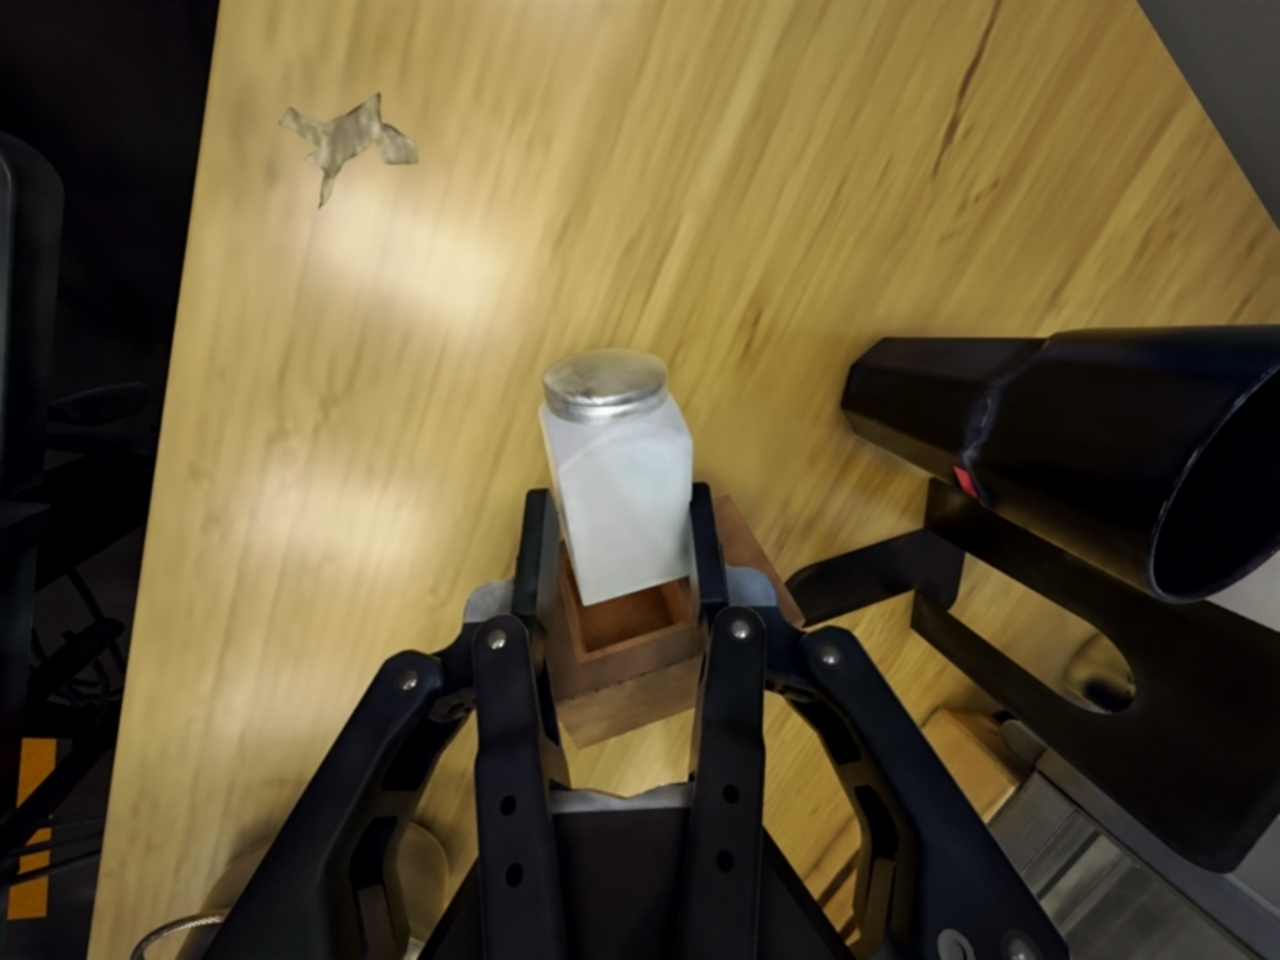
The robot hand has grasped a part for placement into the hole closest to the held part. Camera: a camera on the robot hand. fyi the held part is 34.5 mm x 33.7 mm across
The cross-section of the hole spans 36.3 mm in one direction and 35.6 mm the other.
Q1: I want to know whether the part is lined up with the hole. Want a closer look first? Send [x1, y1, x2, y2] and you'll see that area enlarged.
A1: [410, 320, 860, 770]
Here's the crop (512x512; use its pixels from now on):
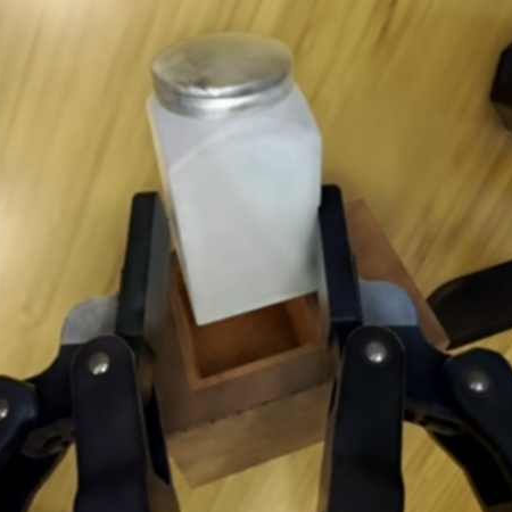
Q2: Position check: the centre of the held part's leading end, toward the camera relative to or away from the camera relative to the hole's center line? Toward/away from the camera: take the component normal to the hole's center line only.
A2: Away
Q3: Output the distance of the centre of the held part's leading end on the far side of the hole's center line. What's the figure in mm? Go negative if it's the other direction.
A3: 7.4
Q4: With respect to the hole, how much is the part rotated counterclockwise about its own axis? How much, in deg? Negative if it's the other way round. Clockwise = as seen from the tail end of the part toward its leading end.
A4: 1
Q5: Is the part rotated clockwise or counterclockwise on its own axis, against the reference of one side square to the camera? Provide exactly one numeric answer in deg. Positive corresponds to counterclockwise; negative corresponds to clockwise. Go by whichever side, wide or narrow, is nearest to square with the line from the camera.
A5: 13
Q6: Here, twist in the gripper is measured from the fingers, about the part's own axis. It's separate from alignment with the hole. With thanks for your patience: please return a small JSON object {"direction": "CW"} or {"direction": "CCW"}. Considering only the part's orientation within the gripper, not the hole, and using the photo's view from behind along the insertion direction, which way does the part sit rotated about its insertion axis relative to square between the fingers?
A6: {"direction": "CCW"}
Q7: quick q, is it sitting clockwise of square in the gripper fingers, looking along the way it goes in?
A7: no
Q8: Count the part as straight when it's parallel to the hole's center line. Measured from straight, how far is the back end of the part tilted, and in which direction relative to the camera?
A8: 11°, away from the camera
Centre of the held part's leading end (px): (242, 266)
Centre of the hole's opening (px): (243, 304)
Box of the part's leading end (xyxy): [174, 218, 318, 327]
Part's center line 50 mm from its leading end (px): (227, 118)
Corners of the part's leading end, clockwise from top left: (174, 244), (277, 218), (318, 291), (197, 327)
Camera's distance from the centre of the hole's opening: 15.3 cm
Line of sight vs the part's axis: 44°
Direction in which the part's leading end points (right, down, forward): [0.05, 0.81, 0.59]
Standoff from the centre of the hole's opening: 9.2 mm
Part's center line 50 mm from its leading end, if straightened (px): (227, 141)
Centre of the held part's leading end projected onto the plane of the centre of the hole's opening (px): (244, 283)
